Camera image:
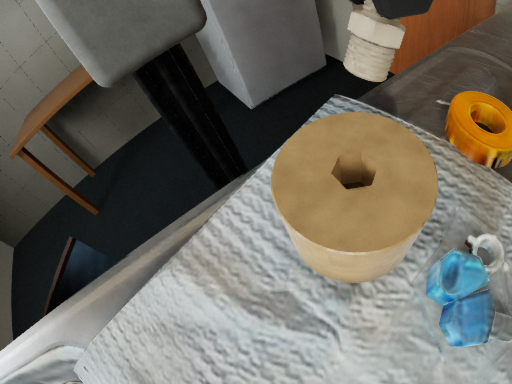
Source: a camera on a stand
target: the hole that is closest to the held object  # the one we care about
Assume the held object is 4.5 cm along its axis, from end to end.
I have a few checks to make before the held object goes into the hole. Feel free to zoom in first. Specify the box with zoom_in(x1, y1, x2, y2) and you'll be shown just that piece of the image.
zoom_in(270, 0, 500, 230)
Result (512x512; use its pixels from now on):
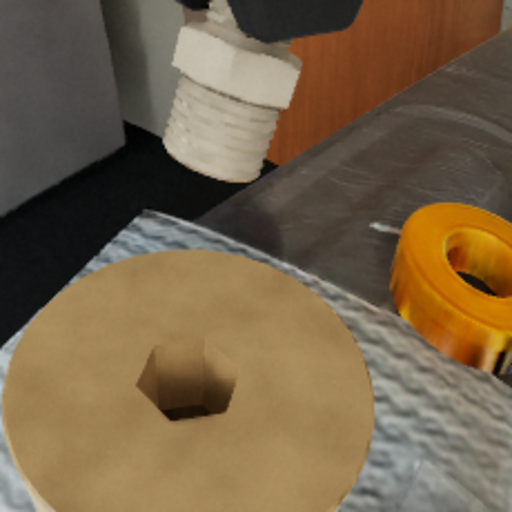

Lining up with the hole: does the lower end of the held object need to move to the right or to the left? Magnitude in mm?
3.5 mm left

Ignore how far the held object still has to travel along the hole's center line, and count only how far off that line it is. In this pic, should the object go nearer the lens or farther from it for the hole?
Nearer

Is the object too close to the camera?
No.

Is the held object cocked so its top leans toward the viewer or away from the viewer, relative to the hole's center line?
away

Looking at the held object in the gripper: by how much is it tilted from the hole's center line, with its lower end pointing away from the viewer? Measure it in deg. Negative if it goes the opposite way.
-12

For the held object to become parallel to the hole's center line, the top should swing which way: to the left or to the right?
left

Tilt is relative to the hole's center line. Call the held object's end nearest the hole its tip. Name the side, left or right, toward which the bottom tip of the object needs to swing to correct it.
right

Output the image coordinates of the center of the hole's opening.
[188, 377]

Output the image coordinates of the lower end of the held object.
[210, 159]

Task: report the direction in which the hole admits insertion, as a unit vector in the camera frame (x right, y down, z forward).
[0.30, 0.52, 0.80]

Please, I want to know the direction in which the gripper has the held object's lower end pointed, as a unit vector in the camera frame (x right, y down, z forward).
[-0.07, 0.63, 0.78]

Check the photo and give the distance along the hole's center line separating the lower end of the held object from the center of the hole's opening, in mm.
33.9

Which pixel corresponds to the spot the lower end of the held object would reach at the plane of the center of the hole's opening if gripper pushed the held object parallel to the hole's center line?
[211, 327]
